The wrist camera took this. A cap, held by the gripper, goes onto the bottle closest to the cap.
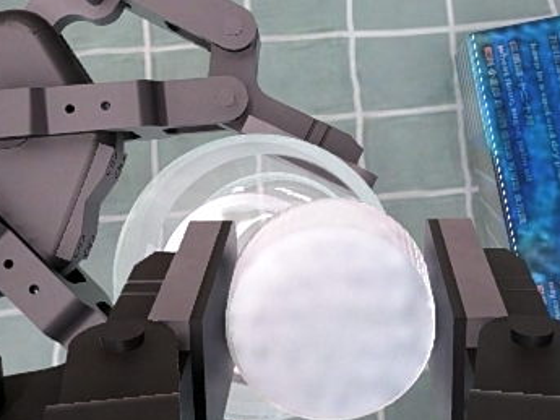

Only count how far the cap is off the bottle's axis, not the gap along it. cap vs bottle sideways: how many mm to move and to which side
14 mm, left
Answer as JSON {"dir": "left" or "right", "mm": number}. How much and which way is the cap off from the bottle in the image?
{"dir": "right", "mm": 14}
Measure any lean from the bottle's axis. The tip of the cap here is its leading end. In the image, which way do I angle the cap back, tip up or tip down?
Tip down
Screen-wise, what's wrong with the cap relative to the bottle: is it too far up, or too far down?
It's too far down on the screen.
